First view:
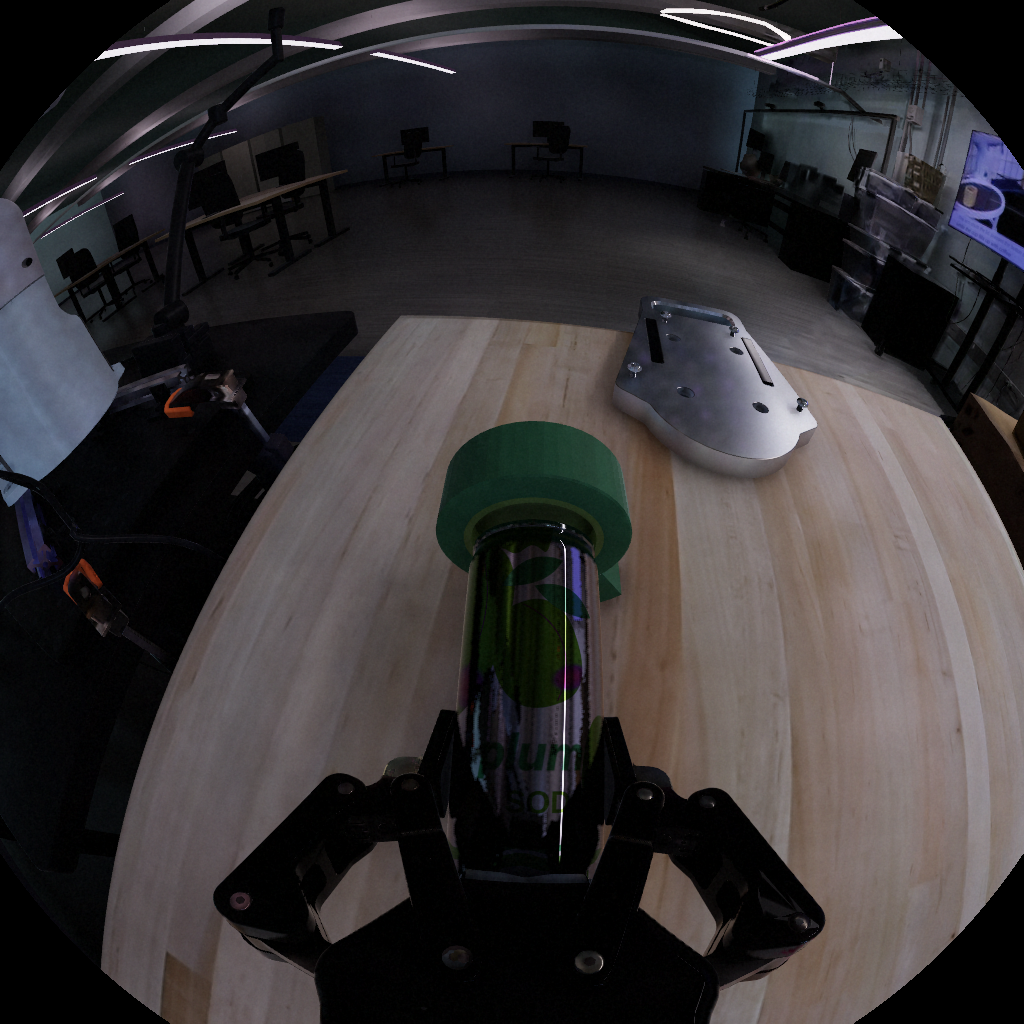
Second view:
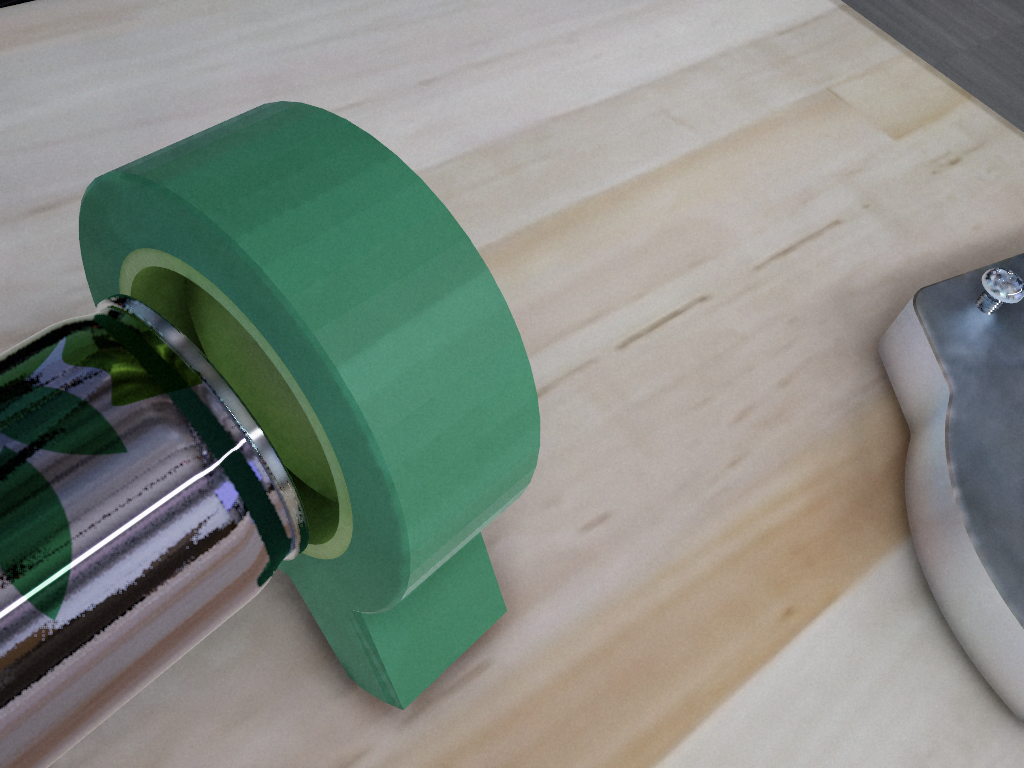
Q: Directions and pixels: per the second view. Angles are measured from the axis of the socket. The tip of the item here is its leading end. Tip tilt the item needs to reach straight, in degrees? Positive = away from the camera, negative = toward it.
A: +3°
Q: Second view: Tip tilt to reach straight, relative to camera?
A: 3° away from the camera.
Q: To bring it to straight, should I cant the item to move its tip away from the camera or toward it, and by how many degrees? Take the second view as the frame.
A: Tip away from the camera, 3°
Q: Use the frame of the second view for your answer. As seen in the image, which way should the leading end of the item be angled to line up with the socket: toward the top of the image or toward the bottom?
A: bottom
